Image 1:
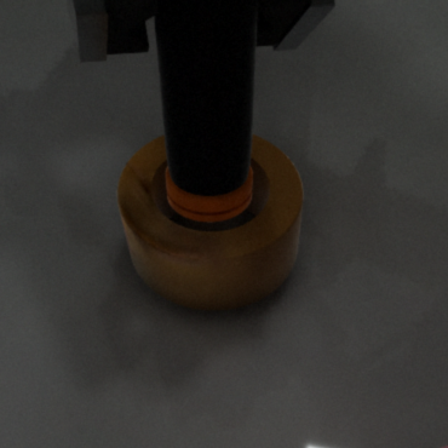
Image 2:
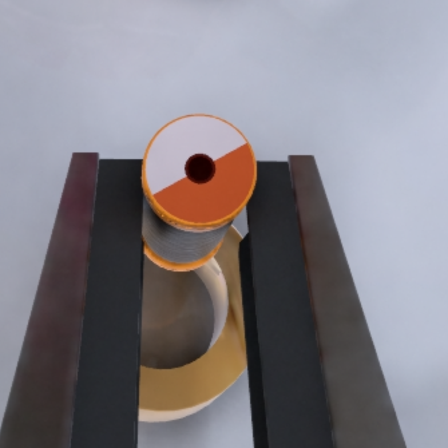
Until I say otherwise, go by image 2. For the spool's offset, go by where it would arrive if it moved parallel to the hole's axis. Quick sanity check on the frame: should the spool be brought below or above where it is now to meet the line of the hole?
Below
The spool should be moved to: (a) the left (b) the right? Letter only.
a
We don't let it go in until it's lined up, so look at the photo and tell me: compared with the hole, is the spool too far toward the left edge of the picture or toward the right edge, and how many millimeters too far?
Toward the right edge, 3 mm
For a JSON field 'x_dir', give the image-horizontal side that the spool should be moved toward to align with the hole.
left
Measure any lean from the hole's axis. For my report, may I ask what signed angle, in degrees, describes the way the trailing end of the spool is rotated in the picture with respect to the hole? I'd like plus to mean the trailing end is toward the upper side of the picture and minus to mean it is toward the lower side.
-6°
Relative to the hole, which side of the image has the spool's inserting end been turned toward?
Right
